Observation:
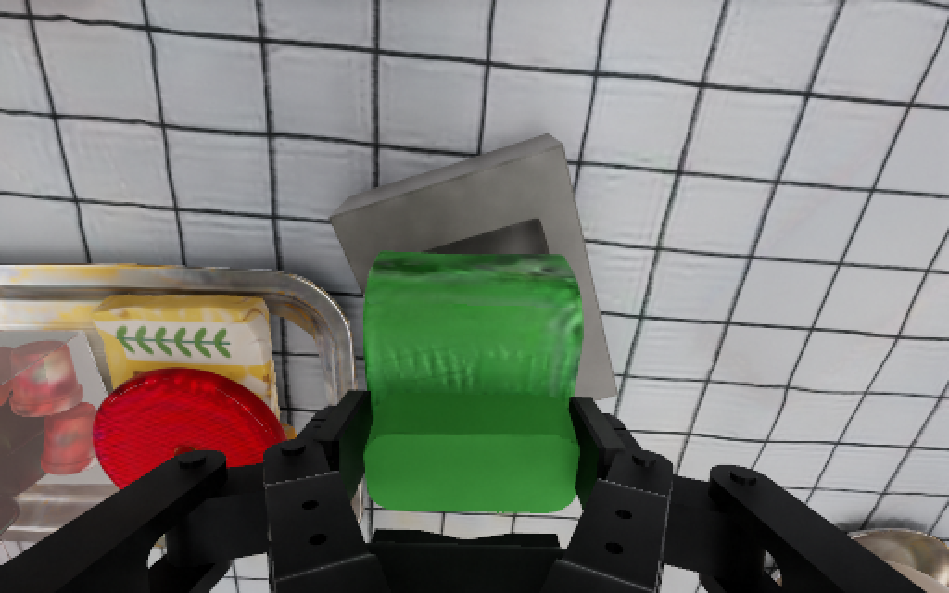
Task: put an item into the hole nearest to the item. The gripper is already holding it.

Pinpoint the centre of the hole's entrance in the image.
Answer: (483, 309)

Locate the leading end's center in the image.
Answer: (469, 333)

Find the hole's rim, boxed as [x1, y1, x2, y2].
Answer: [384, 216, 574, 387]

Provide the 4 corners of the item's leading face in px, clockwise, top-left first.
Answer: (377, 249), (564, 253), (549, 405), (386, 402)

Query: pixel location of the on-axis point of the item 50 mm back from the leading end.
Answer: (467, 419)

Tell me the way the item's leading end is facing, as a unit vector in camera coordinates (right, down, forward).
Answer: [0.00, -0.40, 0.92]

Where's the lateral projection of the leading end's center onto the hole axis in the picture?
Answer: (486, 349)

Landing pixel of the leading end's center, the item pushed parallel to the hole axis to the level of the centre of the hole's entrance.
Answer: (469, 294)

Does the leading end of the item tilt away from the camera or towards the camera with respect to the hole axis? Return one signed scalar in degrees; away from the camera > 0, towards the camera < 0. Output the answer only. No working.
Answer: 1

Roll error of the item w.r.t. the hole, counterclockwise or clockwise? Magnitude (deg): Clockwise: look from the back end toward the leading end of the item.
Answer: clockwise, 18°

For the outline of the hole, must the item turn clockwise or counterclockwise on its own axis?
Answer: counterclockwise

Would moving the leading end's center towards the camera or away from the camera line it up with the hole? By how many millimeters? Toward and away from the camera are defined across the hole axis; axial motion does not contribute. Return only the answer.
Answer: away, 7.2 mm

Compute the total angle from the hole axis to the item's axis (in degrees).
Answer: 1°
